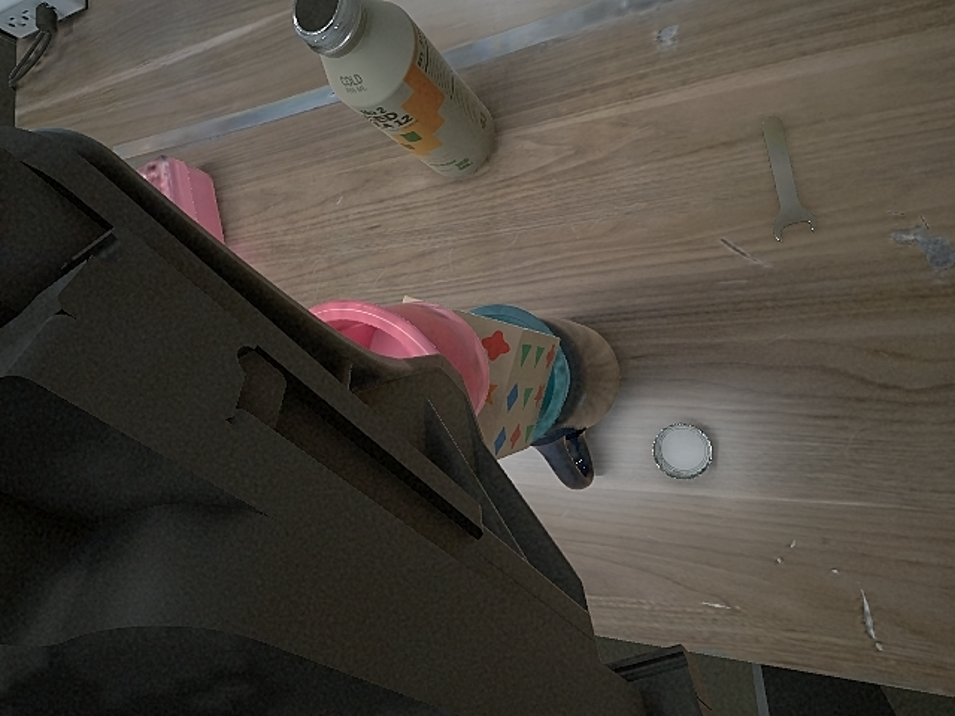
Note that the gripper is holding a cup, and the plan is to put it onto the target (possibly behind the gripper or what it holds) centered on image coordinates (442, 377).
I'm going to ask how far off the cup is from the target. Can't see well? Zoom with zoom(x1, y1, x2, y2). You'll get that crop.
zoom(220, 200, 610, 590)
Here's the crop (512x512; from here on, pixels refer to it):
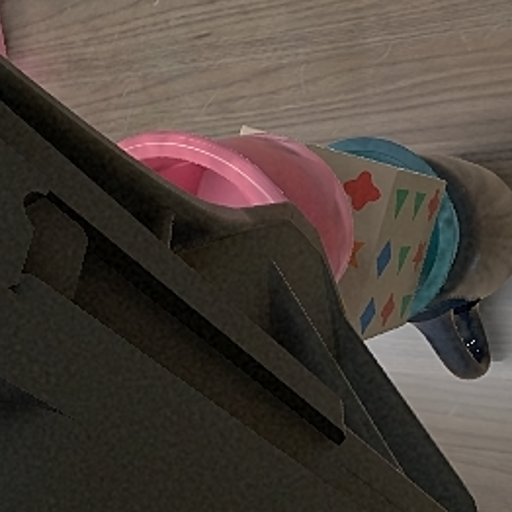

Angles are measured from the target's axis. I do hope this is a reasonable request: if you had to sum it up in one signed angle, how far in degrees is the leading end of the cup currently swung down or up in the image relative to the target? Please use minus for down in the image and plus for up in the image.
+19°

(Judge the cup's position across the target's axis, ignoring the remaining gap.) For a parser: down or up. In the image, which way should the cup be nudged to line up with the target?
down

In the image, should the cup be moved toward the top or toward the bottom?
Bottom

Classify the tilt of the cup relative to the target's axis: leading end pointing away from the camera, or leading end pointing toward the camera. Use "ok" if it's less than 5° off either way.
ok
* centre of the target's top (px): [292, 232]
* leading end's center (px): [271, 220]
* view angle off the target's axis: 27°
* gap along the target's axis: 15 mm
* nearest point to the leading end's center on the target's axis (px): [269, 232]
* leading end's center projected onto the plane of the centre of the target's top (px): [295, 221]
